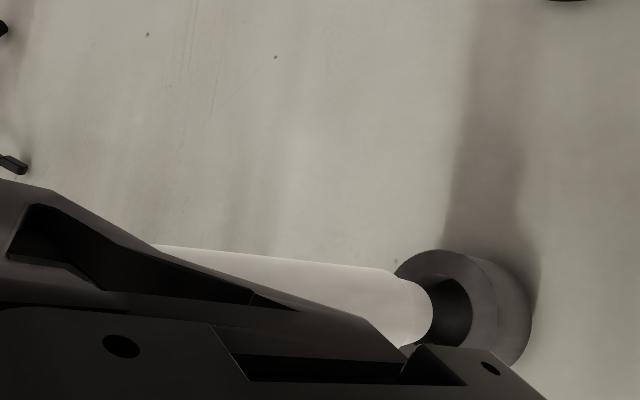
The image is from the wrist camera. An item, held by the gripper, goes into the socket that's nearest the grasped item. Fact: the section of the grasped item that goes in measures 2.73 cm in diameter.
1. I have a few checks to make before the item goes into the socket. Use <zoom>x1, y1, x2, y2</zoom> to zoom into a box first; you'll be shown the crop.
<zoom>340, 200, 540, 400</zoom>
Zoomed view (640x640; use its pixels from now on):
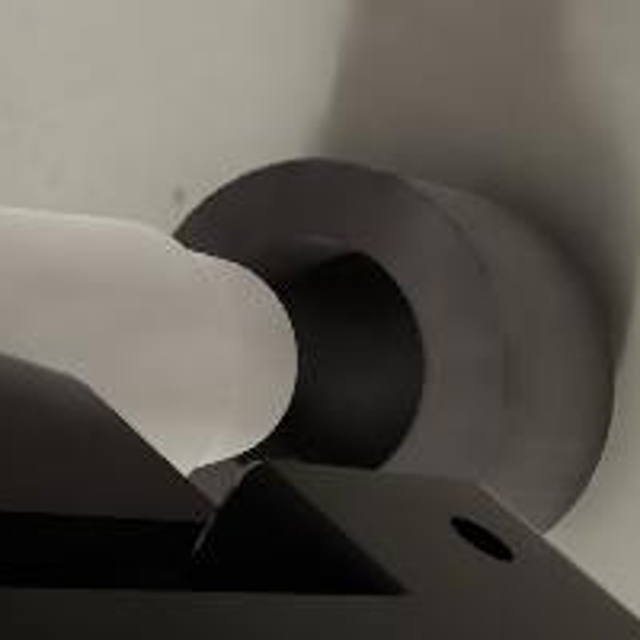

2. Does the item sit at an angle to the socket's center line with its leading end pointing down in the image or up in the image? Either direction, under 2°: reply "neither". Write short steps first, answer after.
Leading end at (211, 357)
30 mm back along its center line: (78, 359)
If it were straight, that would be at (77, 344)
The difference has a component of 15.2 px down in the image
At about 9.18 px/mm, that's 15.2 / 9.18 = 1.7 mm
Its rear end leans asin(1.7 / 30) = 3° that way, so its leading end points up in the image
So: up

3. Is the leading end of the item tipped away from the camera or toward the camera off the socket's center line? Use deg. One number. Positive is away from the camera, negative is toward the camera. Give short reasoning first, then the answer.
If it were straight, the item would be seen about 29° from end-on
It's seen about 29° from end-on
Its rear end leans 29 - 29 = 0°
So: 0

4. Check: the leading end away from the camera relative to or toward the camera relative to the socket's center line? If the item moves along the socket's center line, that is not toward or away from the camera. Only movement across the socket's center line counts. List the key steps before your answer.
Leading end at (211, 357), socket at (306, 363)
Gap along the axis ≈ 13.5 mm
Pushed straight in, it lands at (264, 362)
Its miss has a component of 41.8 px away from the camera
Scale that way ≈ 7.15 px/mm
Offset = 41.8 / 7.15 = 5.8 mm
So: away
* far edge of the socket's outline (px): (196, 352)
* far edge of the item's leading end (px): (127, 349)
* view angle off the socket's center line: 27°
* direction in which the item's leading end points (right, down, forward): [0.60, 0.13, 0.79]
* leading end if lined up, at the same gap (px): (254, 358)
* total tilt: 3°
